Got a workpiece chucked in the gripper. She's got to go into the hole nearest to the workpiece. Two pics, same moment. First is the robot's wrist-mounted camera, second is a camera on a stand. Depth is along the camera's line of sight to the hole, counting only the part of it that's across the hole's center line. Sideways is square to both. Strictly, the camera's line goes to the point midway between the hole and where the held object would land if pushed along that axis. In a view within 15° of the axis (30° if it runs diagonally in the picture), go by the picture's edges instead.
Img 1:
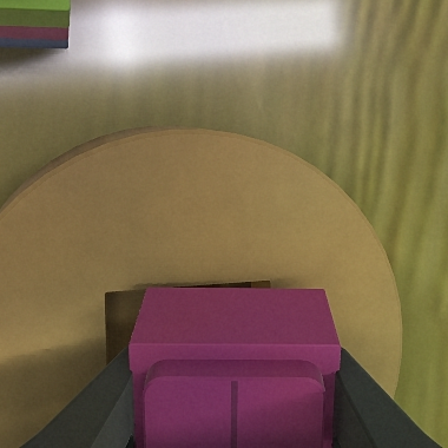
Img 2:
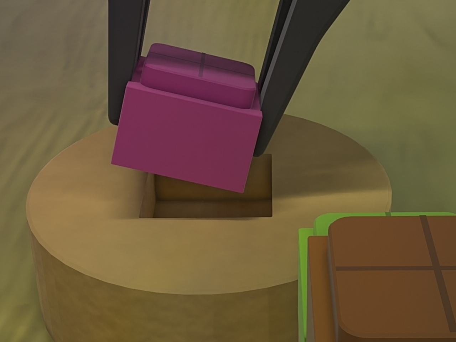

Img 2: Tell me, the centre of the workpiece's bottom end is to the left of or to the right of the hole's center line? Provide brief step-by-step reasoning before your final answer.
Leading end at (180, 157), hole at (208, 184)
Gap along the axis ≈ 9.6 mm
Pushed straight in, it lands at (182, 190)
Its miss has a component of 26.2 px to the left
Scale that way ≈ 3.91 px/mm
Offset = 26.2 / 3.91 = 6.7 mm
So: left

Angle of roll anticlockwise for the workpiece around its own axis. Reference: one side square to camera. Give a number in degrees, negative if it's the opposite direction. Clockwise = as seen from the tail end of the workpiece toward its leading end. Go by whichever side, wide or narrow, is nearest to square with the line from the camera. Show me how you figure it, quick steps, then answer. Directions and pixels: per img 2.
Across its leading end, its midline runs from (118, 143) to (242, 170)
Square to the camera, that would run from (118, 142) to (242, 171)
So it's rolled about 1° anticlockwise
So: 1

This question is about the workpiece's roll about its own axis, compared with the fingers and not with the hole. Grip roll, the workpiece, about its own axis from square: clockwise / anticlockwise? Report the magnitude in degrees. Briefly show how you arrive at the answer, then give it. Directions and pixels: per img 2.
Across its leading end, its midline runs from (118, 143) to (242, 170)
Square in the fingers, that would run from (118, 143) to (242, 170)
So it's rolled about 0°
So: 0°

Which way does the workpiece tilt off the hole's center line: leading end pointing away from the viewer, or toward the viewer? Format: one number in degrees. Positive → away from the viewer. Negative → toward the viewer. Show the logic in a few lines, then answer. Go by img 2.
If it were straight, the workpiece would be seen about 62° from end-on
It's seen about 71° from end-on
Its tail end leans 71 - 62 = 9° away from the viewer, so its leading end points toward the viewer
So: -9

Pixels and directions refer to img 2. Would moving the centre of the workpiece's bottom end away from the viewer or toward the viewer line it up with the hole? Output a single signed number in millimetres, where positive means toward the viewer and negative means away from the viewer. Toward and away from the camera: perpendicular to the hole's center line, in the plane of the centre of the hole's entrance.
-2.5

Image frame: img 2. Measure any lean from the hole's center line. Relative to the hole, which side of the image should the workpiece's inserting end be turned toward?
Right

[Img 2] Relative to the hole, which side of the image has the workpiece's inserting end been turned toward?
Left

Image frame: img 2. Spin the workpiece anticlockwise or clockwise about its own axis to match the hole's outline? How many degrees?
1° clockwise
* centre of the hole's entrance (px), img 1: (191, 366)
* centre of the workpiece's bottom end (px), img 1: (235, 366)
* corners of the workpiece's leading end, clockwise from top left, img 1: (146, 287), (325, 288), (317, 439), (151, 438)
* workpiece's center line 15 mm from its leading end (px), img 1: (234, 417)
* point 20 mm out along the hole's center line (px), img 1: (213, 411)
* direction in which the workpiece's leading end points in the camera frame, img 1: [-0.02, -0.30, 0.95]
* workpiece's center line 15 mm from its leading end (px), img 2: (193, 100)
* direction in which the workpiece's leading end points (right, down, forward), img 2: [-0.23, 0.92, 0.32]
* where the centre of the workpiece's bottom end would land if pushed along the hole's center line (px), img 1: (223, 348)
